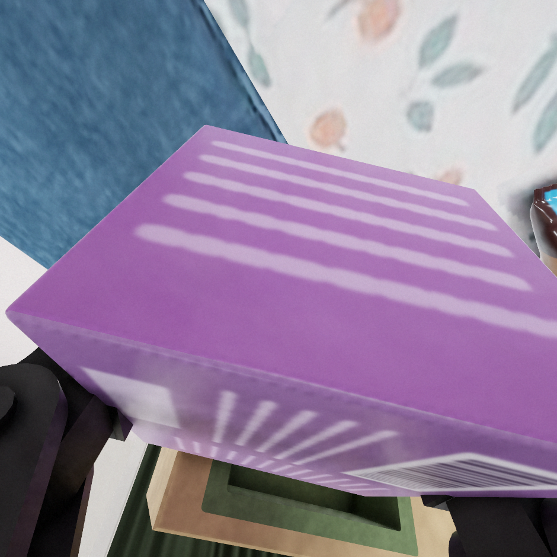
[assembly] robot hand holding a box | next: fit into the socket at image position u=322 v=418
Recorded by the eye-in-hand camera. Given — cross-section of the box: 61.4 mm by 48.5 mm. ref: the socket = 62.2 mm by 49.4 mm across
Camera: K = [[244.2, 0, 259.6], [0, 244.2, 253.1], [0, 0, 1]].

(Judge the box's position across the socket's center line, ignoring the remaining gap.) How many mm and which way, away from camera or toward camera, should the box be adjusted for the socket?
23.6 mm away from the camera.
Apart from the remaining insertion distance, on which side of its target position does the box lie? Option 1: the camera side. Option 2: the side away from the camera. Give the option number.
1
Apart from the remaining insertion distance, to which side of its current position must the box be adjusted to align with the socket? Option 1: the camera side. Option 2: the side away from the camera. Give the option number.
2
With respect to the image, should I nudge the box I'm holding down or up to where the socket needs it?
down
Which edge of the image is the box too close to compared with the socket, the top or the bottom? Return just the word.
top
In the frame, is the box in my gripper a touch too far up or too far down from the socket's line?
up
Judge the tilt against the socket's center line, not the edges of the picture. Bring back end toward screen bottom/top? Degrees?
Toward screen bottom, 11°
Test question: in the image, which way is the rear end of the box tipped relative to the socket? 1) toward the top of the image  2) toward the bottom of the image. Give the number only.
1
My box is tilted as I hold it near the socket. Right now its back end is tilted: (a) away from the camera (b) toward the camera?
b
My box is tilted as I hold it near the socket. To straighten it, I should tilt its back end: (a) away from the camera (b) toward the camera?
a
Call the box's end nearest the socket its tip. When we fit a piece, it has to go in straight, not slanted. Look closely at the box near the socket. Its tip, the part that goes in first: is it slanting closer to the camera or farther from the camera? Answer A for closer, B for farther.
B
